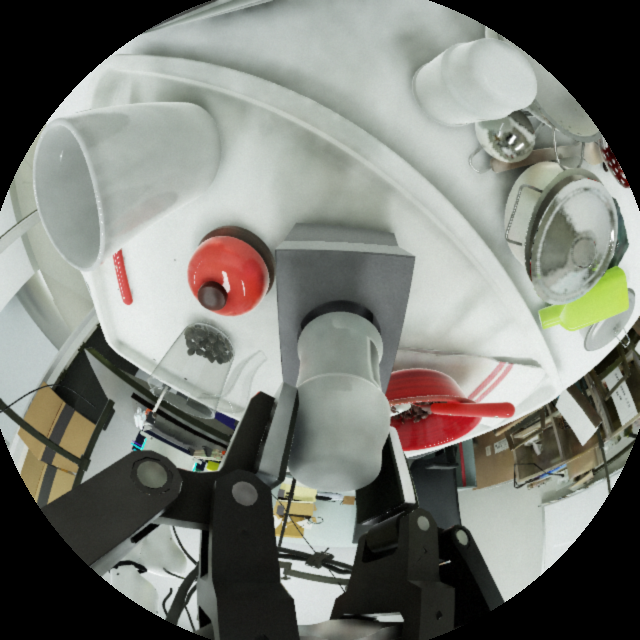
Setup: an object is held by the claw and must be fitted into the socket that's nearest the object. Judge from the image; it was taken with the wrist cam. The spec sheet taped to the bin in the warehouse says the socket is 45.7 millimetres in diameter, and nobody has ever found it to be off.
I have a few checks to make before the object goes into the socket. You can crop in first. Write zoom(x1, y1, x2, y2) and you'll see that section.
zoom(220, 230, 490, 500)
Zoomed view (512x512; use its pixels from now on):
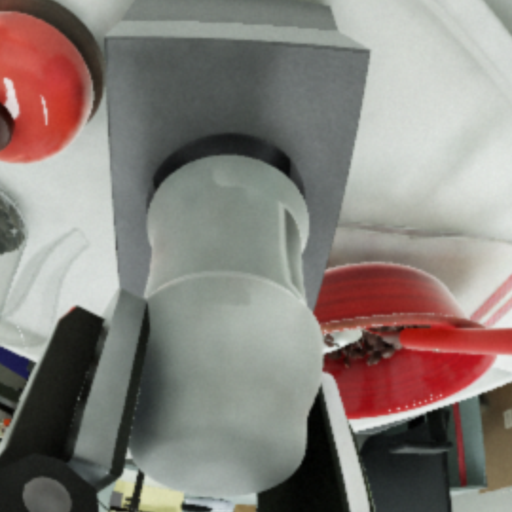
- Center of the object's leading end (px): [227, 227]
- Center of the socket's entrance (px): [226, 207]
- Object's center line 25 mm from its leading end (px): [225, 286]
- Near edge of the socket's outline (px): [216, 134]
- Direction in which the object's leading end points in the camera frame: [0.09, -0.44, 0.89]
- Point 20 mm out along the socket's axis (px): [232, 250]
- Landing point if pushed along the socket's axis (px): [226, 214]

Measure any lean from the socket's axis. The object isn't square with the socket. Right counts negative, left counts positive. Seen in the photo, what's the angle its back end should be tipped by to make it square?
-5.2°

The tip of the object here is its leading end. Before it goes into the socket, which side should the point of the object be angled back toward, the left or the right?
It should be angled back toward the left.

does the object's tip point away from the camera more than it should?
yes

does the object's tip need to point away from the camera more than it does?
no
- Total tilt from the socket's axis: 5.7°
